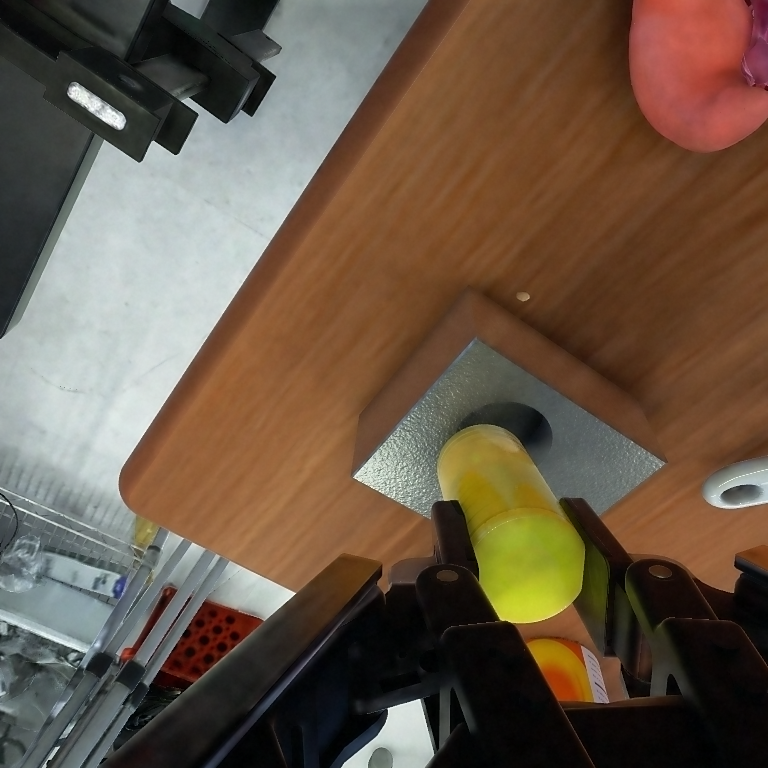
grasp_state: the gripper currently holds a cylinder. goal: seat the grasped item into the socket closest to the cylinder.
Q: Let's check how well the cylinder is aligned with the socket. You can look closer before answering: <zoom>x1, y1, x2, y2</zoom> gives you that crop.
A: <zoom>290, 340, 660, 710</zoom>
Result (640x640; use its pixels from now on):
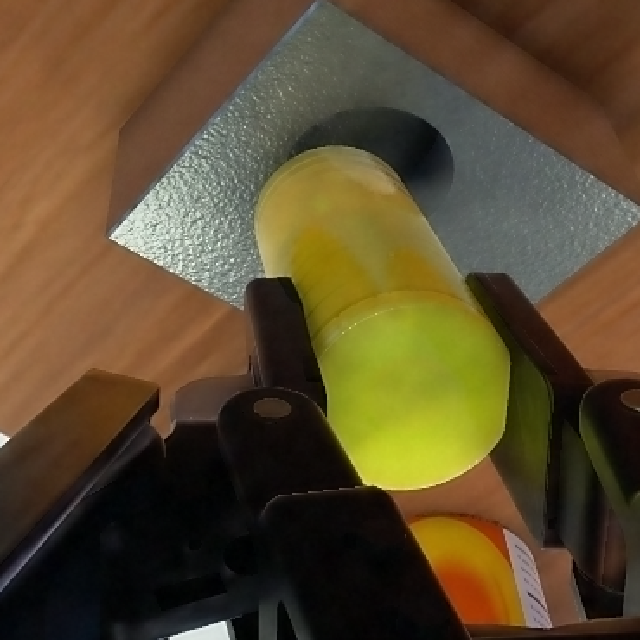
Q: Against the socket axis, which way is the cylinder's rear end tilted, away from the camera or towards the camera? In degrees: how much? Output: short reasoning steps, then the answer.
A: If it were straight, the cylinder would be seen about 41° from end-on
It's seen about 26° from end-on
Its rear end leans 41 - 26 = 15° towards the camera, so its leading end points away from the camera
So: Towards, 15 degrees
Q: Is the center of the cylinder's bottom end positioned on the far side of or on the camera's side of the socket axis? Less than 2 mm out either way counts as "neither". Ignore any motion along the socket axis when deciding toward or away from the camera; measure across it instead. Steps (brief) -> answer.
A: Leading end at (331, 217), socket at (368, 175)
Gap along the axis ≈ 5.2 mm
Pushed straight in, it lands at (329, 200)
Its miss has a component of 19.3 px away from the camera
Scale that way ≈ 4.08 px/mm
Offset = 19.3 / 4.08 = 4.7 mm
So: Far side
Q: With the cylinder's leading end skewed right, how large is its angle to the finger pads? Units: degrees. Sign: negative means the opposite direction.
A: -1
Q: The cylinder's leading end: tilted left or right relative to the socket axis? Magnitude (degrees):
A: Left, 8 degrees
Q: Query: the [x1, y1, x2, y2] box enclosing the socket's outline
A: [283, 106, 454, 238]
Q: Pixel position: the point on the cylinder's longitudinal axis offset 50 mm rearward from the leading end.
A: (393, 360)
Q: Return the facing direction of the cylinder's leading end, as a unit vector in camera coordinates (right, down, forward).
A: [-0.03, -0.28, 0.96]
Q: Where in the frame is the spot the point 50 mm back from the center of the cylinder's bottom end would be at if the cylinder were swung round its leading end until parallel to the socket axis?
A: (358, 439)
